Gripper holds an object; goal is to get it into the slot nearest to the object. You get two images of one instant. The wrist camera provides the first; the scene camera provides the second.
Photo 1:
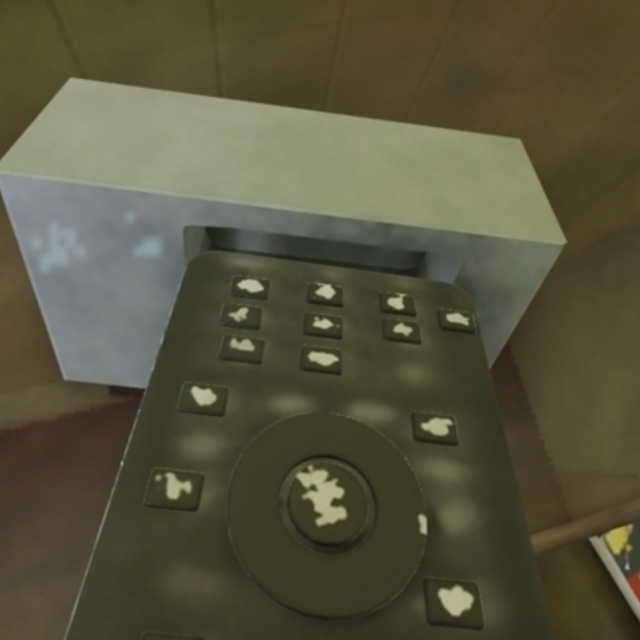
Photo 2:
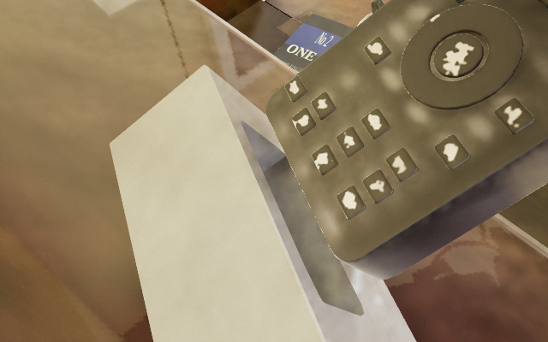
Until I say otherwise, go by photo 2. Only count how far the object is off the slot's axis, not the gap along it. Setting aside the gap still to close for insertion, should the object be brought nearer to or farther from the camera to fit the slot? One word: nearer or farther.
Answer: farther

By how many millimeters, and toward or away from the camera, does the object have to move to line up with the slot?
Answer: 1.4 mm away from the camera.

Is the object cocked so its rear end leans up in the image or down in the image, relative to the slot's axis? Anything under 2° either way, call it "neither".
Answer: neither

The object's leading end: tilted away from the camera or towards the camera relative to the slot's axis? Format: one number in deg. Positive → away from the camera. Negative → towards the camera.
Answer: +1.1

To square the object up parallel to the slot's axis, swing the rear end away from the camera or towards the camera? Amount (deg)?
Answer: Away, 1.1°

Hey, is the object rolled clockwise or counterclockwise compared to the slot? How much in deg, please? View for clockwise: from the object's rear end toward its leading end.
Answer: Clockwise, 0.9°

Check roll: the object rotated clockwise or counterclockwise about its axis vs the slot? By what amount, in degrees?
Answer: Clockwise, 0.9°
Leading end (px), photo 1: [324, 302]
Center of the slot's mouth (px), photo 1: [316, 285]
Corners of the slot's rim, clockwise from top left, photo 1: [182, 221], [465, 256], [429, 338], [187, 310]
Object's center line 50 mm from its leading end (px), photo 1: [314, 551]
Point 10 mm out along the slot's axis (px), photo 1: [315, 318]
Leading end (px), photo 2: [315, 191]
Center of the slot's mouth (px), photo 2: [300, 213]
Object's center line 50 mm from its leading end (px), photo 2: [478, 76]
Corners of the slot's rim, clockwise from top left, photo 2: [238, 117], [287, 154], [368, 319], [320, 301]
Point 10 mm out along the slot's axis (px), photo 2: [329, 193]
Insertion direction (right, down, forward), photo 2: [-0.78, 0.57, 0.26]
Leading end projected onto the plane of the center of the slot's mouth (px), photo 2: [293, 206]
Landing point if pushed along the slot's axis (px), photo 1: [325, 278]
